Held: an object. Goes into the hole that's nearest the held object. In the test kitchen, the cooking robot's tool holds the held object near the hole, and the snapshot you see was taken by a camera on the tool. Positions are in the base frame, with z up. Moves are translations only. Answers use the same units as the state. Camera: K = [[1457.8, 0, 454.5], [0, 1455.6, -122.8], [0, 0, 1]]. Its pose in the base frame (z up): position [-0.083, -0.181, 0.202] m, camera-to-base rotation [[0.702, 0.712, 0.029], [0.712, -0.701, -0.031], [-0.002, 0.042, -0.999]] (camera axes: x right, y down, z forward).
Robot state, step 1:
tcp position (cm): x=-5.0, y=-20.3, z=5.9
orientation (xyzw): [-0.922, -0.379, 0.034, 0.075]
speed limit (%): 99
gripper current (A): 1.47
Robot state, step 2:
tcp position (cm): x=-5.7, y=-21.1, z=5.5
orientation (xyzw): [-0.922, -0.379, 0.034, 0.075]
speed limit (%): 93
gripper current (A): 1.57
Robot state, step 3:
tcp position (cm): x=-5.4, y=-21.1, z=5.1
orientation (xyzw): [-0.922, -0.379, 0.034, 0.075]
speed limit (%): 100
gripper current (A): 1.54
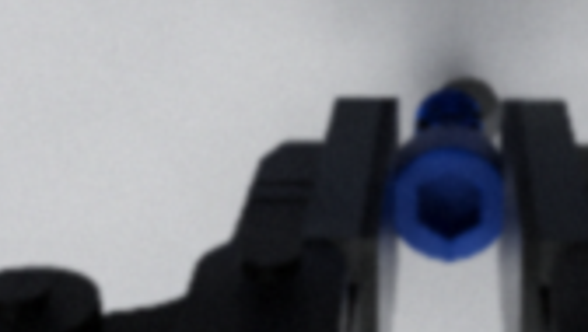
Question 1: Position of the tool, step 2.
x=-5.7, y=-21.1, z=5.5

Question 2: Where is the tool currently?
x=-5.4, y=-21.1, z=5.1

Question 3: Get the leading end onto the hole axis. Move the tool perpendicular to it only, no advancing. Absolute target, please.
x=-5.2, y=-20.9, z=5.1
